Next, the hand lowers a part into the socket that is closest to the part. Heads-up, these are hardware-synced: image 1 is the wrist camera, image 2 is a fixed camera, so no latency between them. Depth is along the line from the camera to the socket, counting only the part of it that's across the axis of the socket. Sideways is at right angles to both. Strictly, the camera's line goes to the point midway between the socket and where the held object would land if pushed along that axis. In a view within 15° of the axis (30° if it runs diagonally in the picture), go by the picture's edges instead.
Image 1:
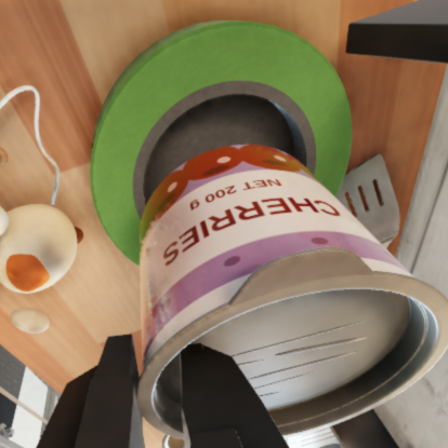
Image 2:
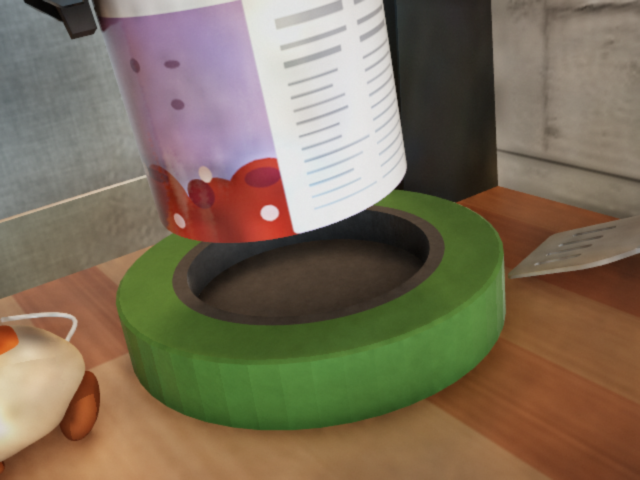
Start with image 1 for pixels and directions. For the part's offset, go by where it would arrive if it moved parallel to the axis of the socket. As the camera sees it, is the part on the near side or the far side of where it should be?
the far side
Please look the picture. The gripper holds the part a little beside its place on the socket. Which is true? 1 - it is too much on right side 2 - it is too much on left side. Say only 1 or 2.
2
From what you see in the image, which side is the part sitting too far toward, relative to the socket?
The left
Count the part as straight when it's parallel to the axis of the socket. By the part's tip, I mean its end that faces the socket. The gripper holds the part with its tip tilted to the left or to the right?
The tip is tilted to the right.
